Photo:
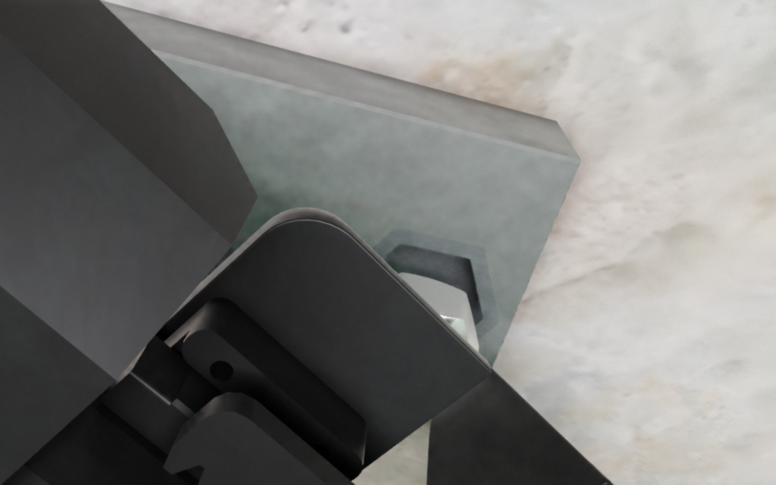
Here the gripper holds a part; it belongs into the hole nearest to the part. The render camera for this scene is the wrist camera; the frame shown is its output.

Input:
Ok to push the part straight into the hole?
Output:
No. Swing the part's tail end 10 degrees right, pivoting on its leading end. Shift the part 2.6 mm away from the camera. Then push it straight in.
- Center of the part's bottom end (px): [417, 323]
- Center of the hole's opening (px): [416, 304]
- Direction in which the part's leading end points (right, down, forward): [0.13, -0.48, 0.87]
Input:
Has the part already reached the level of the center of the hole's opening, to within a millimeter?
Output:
No
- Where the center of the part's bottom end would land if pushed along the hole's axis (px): [413, 294]
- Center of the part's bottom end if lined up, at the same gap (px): [420, 333]
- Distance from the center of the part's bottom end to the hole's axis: 2.7 mm
